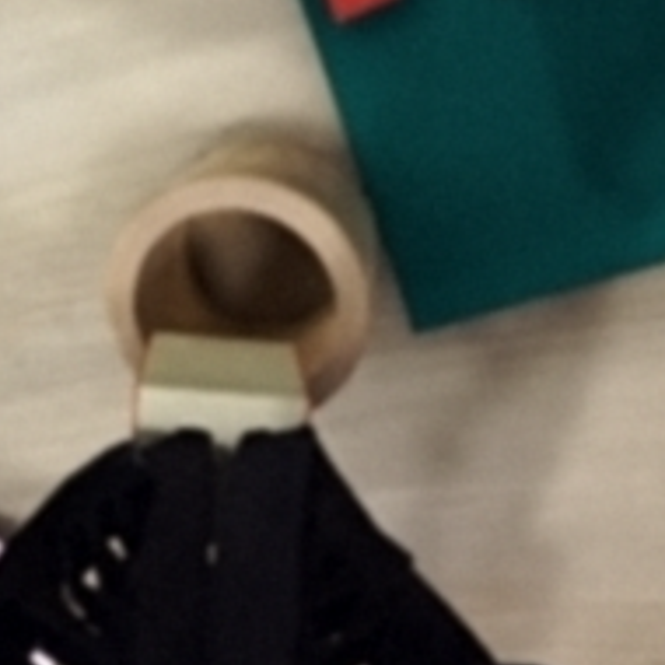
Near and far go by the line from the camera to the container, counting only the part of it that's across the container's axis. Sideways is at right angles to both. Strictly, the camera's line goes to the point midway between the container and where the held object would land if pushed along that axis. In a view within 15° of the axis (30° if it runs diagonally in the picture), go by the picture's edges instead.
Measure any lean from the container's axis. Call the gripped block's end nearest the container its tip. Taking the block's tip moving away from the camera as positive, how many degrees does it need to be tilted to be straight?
-7°

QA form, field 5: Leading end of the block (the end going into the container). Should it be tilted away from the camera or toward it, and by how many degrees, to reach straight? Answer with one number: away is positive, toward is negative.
-7°

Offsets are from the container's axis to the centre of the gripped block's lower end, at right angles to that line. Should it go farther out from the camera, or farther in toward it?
Farther in toward the camera, 15 mm.

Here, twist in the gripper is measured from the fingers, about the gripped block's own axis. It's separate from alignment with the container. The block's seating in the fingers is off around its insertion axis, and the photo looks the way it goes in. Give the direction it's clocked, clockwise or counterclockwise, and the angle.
clockwise, 2°

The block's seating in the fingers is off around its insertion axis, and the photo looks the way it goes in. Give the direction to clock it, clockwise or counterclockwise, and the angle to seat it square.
counterclockwise, 2°

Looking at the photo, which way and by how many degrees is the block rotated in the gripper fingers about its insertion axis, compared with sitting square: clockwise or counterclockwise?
clockwise, 2°

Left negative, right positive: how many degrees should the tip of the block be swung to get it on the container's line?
9°

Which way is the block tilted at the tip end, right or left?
Left
